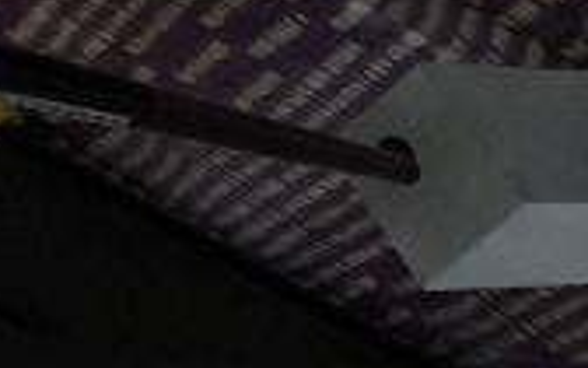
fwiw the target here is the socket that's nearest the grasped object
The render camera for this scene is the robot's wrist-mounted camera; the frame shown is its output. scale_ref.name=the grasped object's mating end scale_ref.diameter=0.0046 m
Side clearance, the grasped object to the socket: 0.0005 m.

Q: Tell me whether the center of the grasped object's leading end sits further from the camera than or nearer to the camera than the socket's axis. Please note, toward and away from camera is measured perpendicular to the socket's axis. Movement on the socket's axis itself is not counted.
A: nearer
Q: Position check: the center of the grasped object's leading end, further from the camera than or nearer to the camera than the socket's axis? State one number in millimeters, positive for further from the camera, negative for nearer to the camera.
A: -5.8
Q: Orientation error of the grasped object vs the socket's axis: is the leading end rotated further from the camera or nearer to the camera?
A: further
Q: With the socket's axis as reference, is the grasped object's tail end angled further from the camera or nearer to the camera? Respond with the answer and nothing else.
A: nearer
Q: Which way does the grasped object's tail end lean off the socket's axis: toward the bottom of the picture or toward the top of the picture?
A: up
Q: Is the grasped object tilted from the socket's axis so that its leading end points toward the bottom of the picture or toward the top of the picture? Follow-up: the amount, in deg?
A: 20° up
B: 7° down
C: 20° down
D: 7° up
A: B
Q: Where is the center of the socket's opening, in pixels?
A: [394, 160]
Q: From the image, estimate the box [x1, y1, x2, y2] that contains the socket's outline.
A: [376, 137, 414, 182]
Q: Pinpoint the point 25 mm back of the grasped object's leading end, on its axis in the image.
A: [290, 143]
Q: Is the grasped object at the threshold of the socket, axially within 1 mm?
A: no
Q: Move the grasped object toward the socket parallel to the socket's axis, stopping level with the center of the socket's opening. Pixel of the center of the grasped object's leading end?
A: [437, 173]
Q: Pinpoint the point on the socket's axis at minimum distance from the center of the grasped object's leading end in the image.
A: [370, 159]
